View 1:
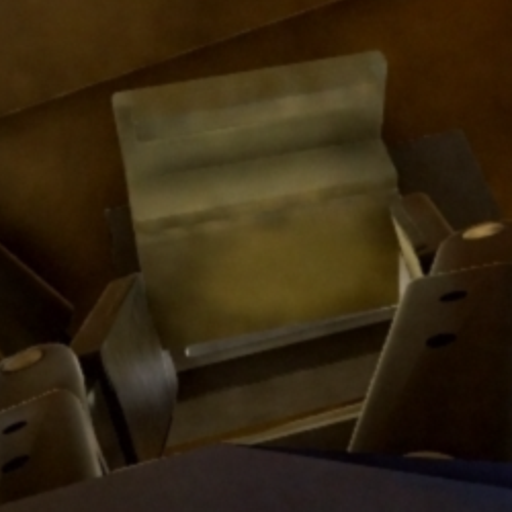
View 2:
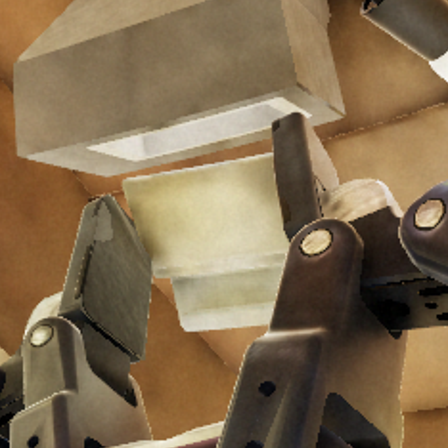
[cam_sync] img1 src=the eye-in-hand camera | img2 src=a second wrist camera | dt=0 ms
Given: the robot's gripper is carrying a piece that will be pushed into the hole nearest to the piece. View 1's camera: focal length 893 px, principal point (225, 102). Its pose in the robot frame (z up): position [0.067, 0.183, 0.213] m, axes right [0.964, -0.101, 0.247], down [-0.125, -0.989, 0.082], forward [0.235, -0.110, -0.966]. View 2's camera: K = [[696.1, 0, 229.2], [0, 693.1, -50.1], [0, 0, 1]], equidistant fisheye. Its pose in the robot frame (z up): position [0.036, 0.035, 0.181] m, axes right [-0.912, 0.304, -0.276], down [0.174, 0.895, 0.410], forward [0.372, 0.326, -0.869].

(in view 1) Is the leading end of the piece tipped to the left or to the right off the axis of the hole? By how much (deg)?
Right, 0.3°
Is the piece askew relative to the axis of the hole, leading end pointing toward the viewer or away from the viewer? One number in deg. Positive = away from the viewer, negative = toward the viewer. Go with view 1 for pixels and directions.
-13.1
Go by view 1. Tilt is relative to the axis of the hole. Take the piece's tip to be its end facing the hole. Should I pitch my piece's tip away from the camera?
Yes.
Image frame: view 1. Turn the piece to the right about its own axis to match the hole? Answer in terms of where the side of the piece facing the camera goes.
Yes
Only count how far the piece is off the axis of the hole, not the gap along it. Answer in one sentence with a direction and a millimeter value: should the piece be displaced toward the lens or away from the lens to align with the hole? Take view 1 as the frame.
It should be displaced 5.6 mm away from the lens.
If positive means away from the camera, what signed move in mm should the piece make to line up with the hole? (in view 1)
+5.6 mm
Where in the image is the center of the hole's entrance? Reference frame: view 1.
(289, 278)
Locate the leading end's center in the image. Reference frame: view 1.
(267, 285)
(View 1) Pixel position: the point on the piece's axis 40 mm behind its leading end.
(262, 121)
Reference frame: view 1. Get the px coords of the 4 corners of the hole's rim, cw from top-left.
(165, 256), (382, 205), (419, 300), (187, 358)
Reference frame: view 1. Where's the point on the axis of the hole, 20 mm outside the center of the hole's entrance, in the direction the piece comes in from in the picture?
(290, 229)
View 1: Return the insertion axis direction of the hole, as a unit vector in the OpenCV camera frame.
[0.05, 0.58, 0.82]
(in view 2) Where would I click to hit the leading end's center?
(217, 162)
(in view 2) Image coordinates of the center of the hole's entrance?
(199, 133)
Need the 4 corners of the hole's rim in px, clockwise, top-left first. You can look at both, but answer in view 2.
(102, 145), (266, 103), (295, 119), (144, 157)
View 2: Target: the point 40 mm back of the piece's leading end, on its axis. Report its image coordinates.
(249, 320)
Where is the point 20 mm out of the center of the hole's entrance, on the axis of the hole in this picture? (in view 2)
(211, 210)
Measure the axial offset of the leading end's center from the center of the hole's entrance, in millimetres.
9.3 mm
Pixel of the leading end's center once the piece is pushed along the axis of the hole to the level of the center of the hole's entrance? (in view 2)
(211, 125)
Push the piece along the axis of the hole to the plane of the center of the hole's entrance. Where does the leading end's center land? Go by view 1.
(268, 305)
